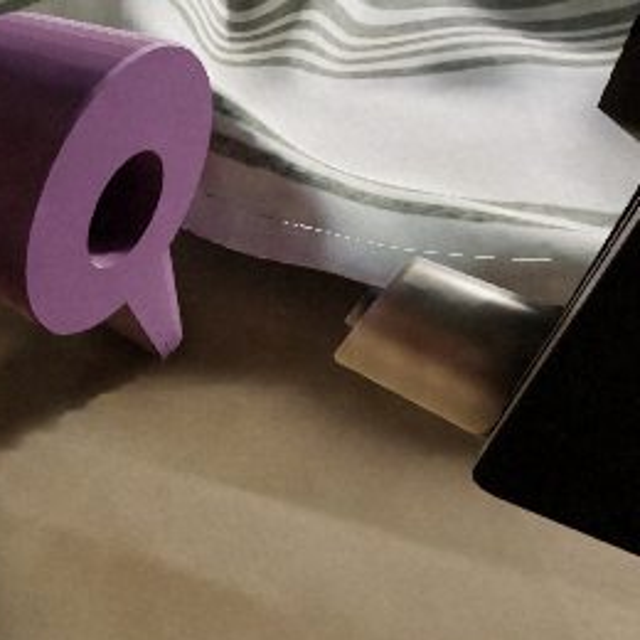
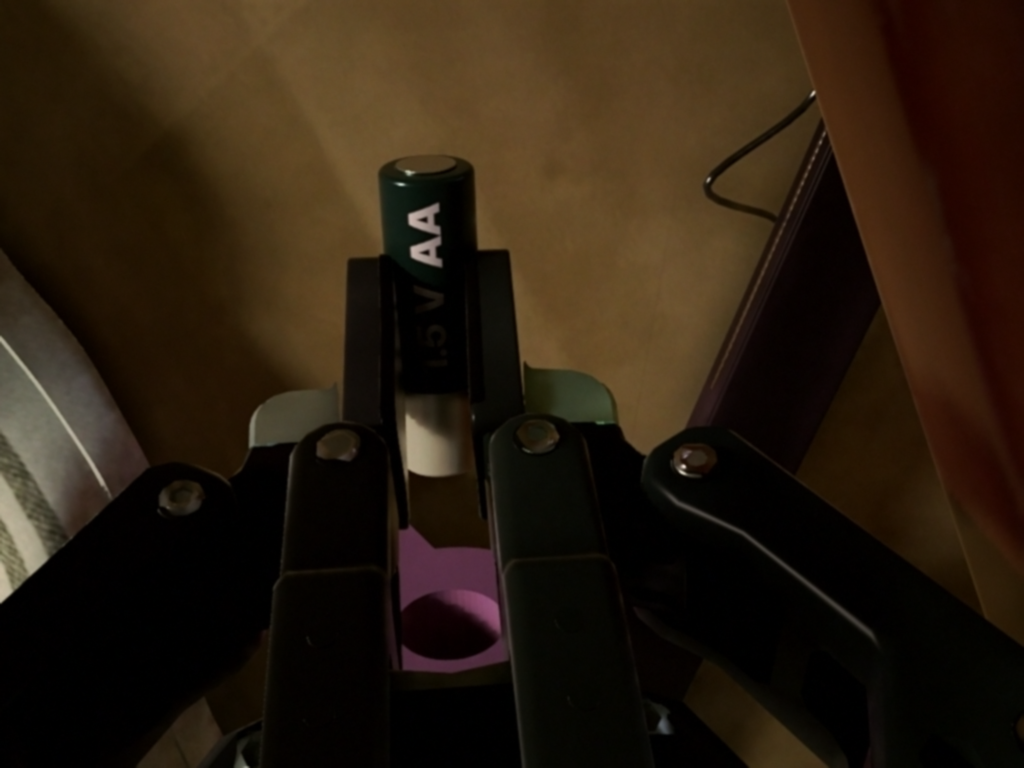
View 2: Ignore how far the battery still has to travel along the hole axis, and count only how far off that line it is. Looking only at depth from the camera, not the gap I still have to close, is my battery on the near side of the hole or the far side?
It's on the near side.

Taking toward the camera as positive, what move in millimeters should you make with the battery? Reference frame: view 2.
-2.1 mm

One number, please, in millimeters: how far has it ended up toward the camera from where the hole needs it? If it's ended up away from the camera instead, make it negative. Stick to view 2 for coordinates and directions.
+2.1 mm

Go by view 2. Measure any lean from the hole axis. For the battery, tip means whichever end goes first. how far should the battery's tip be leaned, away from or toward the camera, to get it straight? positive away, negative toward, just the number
+2°

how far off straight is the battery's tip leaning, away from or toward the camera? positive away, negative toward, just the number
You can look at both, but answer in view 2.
-2°

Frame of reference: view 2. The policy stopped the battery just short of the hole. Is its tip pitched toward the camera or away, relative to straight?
Its tip is pitched toward the camera.
